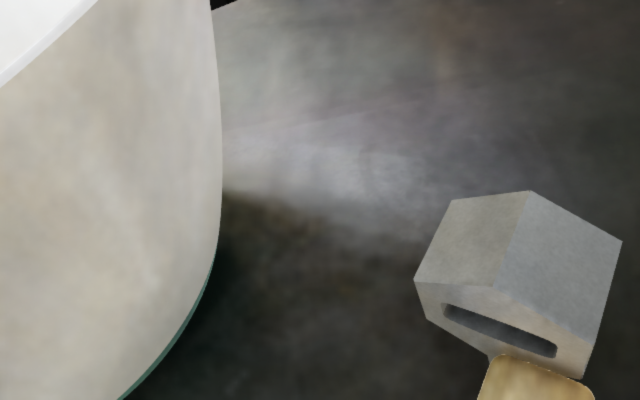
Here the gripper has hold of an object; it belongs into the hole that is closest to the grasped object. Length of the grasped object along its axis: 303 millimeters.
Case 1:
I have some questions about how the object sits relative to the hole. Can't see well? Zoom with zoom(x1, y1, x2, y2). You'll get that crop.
zoom(310, 70, 640, 400)
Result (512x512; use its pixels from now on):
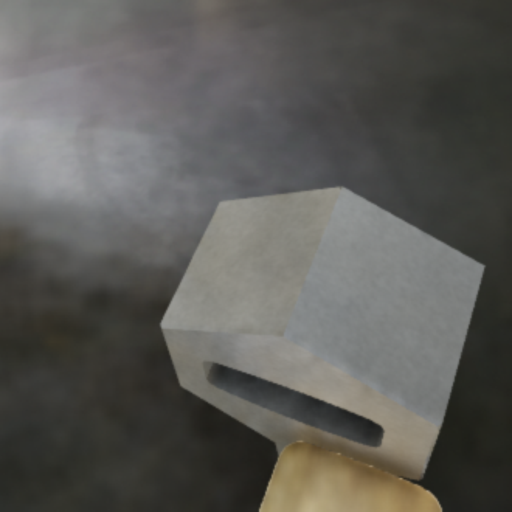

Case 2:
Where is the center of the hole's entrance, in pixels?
(287, 402)

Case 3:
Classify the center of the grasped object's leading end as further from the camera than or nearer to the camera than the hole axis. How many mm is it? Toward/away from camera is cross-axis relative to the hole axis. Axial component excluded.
further, 13 mm

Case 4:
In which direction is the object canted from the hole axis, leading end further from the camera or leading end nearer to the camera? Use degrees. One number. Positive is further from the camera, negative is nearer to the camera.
-0.6

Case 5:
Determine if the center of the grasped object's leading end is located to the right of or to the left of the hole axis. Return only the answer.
right

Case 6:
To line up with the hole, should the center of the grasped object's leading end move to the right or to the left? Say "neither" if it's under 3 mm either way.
left

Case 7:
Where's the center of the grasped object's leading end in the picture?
(361, 467)

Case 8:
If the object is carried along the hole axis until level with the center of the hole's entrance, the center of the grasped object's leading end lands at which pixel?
(363, 462)

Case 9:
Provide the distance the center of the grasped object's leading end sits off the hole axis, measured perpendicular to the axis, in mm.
18 mm
